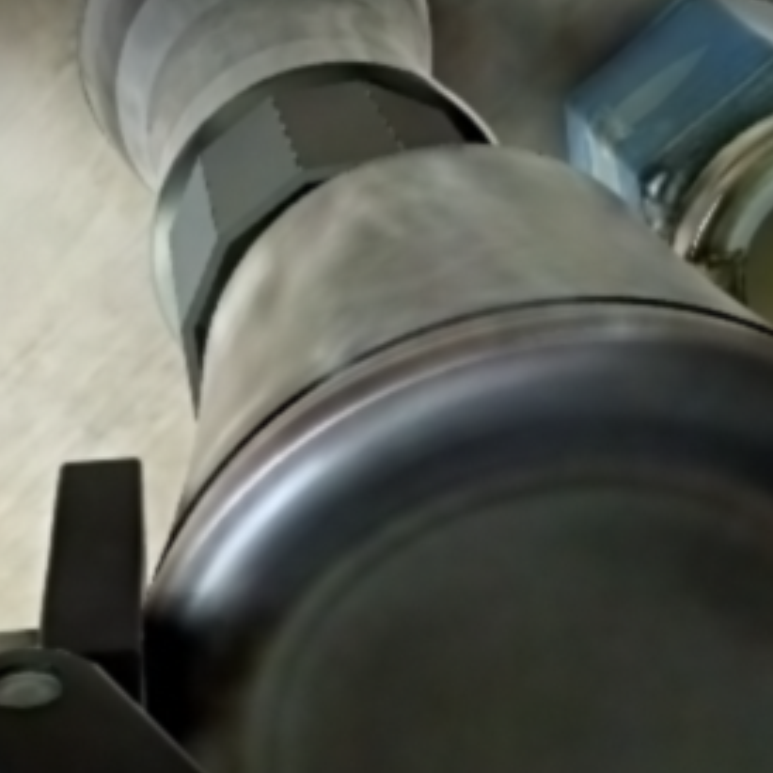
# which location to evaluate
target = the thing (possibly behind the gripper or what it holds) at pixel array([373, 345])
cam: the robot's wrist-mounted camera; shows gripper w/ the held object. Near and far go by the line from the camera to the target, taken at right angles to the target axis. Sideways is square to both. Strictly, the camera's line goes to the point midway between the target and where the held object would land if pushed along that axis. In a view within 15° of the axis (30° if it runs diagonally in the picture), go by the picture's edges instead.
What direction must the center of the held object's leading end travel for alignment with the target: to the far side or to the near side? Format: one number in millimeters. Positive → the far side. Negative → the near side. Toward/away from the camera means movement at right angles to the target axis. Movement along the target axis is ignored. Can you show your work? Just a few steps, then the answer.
Leading end at (442, 370), target at (373, 345)
Gap along the axis ≈ 18.2 mm
Pushed straight on, it lands at (413, 311)
Its miss has a component of 14.3 px to the near side
Scale that way ≈ 8.43 px/mm
Offset = 14.3 / 8.43 = 1.7 mm
So: 1.7
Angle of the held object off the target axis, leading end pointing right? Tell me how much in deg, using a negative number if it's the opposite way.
3
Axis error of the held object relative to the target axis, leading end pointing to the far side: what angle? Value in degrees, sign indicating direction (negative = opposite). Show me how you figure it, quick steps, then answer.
If it were straight, the held object would be seen about 23° from end-on
It's seen about 28° from end-on
Its back end leans 28 - 23 = 5° to the far side, so its leading end points to the near side
So: -5
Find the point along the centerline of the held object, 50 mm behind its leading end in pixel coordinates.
(537, 650)
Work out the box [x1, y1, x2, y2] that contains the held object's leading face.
[202, 140, 683, 570]
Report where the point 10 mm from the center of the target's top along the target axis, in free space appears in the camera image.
(386, 377)
